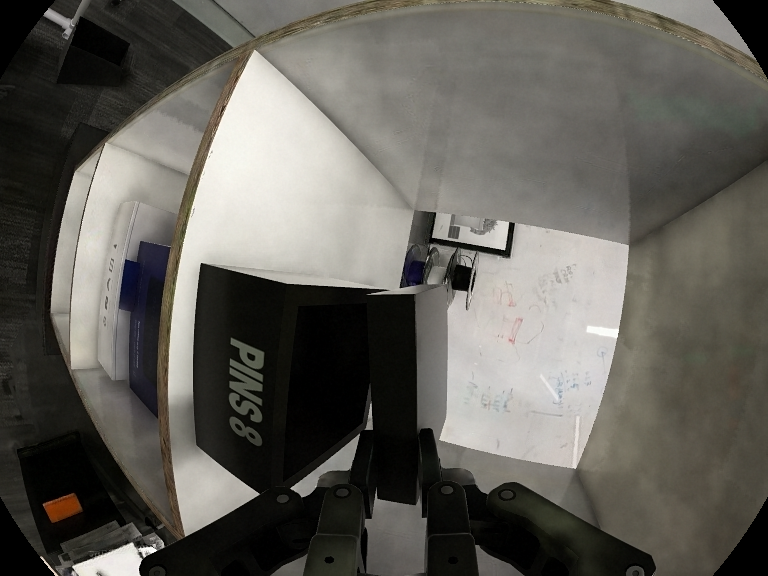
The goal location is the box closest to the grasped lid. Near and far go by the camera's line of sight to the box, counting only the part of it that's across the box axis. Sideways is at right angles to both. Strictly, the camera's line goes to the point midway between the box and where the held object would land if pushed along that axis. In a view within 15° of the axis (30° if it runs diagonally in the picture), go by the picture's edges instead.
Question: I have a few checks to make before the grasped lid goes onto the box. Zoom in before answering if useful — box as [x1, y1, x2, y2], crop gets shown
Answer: [120, 146, 550, 576]
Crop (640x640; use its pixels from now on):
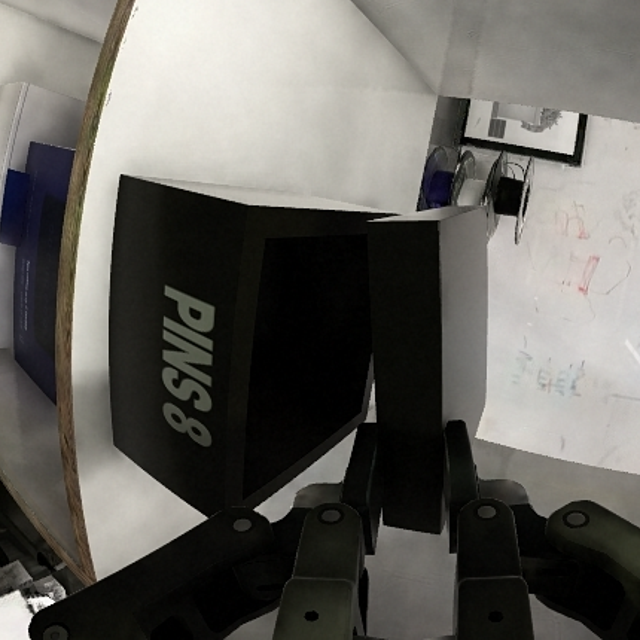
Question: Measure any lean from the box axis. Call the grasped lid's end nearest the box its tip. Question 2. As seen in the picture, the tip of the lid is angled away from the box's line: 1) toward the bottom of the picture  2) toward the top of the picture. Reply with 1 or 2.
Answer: 1
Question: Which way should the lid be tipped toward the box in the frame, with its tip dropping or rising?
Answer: rising
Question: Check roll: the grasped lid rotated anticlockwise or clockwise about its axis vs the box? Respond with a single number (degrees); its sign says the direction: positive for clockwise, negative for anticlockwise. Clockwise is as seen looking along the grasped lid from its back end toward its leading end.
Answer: -4
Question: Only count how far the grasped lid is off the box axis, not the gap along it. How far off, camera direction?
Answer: 24.8 mm too far from the camera.
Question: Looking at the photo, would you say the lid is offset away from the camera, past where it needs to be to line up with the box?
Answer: Yes
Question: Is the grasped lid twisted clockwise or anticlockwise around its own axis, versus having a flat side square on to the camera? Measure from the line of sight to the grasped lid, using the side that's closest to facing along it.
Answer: anticlockwise
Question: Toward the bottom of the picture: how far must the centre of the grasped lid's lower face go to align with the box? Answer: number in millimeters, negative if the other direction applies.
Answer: +14.3
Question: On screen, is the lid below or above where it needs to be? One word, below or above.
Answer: above
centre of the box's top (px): [326, 352]
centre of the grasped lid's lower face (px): [422, 342]
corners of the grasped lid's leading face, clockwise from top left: [366, 221], [447, 205], [450, 400], [383, 526]
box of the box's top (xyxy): [225, 203, 403, 532]
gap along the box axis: 25.1 mm
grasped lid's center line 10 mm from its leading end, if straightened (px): [447, 349]
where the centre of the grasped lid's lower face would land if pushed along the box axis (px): [363, 324]
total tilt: 12°
